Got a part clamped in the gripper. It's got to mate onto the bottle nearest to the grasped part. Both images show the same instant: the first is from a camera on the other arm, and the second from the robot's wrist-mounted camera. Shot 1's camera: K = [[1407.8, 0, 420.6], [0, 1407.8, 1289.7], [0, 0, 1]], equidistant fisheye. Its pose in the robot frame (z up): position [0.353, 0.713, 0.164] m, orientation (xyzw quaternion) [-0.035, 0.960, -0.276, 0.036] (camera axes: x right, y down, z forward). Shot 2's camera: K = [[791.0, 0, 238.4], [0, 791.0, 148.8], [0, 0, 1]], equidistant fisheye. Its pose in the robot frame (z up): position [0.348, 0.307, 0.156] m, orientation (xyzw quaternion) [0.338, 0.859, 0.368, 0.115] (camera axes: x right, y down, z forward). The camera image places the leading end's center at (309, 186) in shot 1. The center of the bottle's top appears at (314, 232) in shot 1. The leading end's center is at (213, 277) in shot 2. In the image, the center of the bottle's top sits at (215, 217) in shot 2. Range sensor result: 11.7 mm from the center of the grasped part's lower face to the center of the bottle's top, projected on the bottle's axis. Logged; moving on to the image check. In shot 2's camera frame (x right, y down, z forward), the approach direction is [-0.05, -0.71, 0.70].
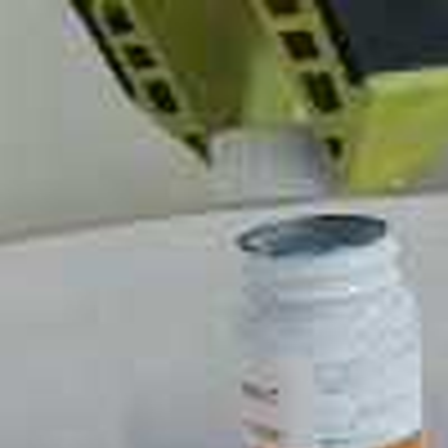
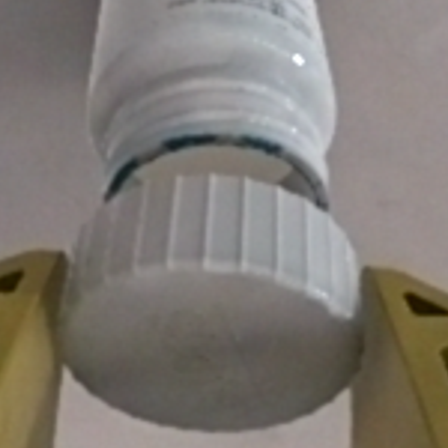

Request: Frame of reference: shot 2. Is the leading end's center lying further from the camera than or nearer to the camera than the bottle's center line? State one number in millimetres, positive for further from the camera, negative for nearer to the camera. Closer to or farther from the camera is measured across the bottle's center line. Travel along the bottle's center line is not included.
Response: -0.3

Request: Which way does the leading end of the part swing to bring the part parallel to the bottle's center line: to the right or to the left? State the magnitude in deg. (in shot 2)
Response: Left, 5°

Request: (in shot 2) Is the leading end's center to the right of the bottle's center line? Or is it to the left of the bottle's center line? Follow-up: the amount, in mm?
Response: Left, 0.6 mm

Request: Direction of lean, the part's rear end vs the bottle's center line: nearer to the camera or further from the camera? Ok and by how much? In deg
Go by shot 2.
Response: Nearer, 4°

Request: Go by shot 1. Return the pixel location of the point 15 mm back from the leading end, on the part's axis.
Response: (304, 126)

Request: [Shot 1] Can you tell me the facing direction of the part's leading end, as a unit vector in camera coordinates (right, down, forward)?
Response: [0.05, 0.62, 0.78]

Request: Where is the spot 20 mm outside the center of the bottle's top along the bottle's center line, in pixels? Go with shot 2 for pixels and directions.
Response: (219, 326)

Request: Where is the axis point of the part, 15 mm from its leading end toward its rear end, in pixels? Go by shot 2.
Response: (208, 362)

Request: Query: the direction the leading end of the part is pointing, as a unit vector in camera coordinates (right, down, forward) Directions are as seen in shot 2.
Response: [0.03, -0.66, 0.75]

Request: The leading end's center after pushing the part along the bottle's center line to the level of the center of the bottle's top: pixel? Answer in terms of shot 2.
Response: (211, 215)

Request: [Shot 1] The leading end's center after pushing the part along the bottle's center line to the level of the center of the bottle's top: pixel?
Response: (314, 231)

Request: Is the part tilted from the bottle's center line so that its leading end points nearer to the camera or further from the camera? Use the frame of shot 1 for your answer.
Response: Nearer

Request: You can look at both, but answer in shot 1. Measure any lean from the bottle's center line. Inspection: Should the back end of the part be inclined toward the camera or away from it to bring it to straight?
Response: The back end should be inclined 6° toward the camera.
